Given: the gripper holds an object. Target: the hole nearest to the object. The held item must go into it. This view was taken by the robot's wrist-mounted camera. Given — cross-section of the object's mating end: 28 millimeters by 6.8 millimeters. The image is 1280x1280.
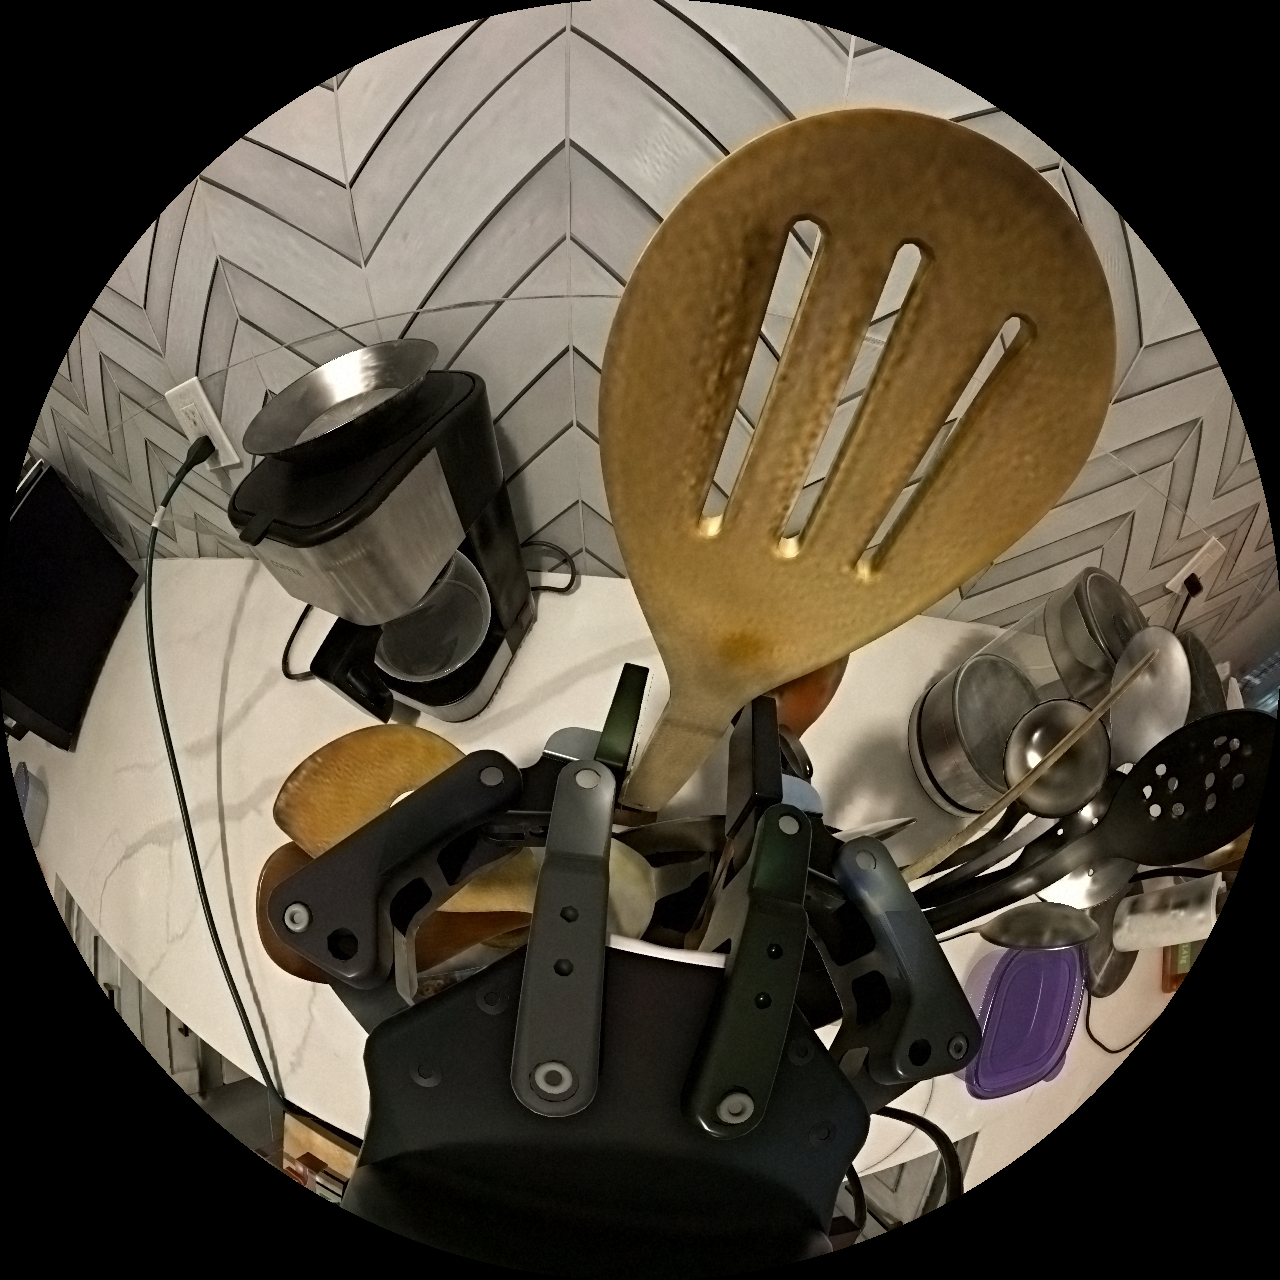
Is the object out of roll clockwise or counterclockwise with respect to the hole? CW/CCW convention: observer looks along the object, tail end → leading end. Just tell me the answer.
clockwise
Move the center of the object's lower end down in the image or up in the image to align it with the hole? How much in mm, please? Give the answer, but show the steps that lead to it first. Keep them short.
Leading end at [636, 804], hole at [620, 802]
Gap along the axis ≈ 28.3 mm
Pushed straight in, it lands at [635, 811]
Its miss has a component of 9.0 px down in the image
Scale that way ≈ 1.36 px/mm
Offset = 9.0 / 1.36 = 6.6 mm
Answer: 6.6 mm up
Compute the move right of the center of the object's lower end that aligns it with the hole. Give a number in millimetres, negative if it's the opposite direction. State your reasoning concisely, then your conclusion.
Leading end at [636, 804], hole at [620, 802]
Gap along the axis ≈ 28.3 mm
Pushed straight in, it lands at [635, 811]
Its miss has a component of 15.1 px right
Scale that way ≈ 1.42 px/mm
Offset = 15.1 / 1.42 = 10.6 mm
Answer: -10.6
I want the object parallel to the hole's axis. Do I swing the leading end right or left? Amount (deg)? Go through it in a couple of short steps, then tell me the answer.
Leading end at [636, 804]
50 mm back along its center line: [645, 790]
If it were straight, that would be at [640, 789]
The difference has a component of 5.5 px right
At about 1.86 px/mm, that's 5.5 / 1.86 = 3.0 mm
Its tail end leans asin(3.0 / 50) = 3° that way, so its leading end points left
Answer: 3° right
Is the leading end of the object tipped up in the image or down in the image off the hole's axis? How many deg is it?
1° up
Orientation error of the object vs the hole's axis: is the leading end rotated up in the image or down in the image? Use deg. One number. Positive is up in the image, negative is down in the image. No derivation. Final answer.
1
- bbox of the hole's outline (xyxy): [597, 793, 642, 812]
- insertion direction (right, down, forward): [-0.04, 0.52, 0.86]
